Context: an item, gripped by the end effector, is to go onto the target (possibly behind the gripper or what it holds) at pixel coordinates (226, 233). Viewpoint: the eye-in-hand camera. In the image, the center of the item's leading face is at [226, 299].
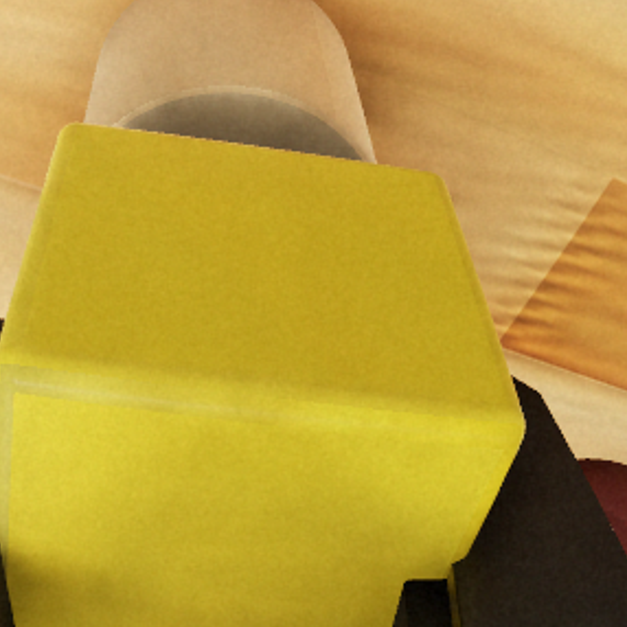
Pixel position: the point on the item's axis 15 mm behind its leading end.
[226, 427]
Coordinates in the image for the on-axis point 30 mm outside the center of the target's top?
[227, 488]
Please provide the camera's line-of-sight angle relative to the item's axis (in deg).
36.5
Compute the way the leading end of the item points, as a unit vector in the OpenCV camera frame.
[0.06, -0.56, 0.83]
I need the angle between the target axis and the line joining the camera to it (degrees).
34.2
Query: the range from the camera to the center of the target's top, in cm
9.3 cm
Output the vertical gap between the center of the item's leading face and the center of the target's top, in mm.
10
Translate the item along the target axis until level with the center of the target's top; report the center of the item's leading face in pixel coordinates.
[225, 233]
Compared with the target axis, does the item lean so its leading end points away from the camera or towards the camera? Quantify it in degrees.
1.3° away
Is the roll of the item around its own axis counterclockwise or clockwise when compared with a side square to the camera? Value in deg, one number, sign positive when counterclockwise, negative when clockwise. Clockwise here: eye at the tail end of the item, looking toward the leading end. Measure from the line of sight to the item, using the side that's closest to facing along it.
-9.1
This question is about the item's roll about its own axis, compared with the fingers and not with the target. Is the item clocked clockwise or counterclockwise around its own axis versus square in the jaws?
clockwise
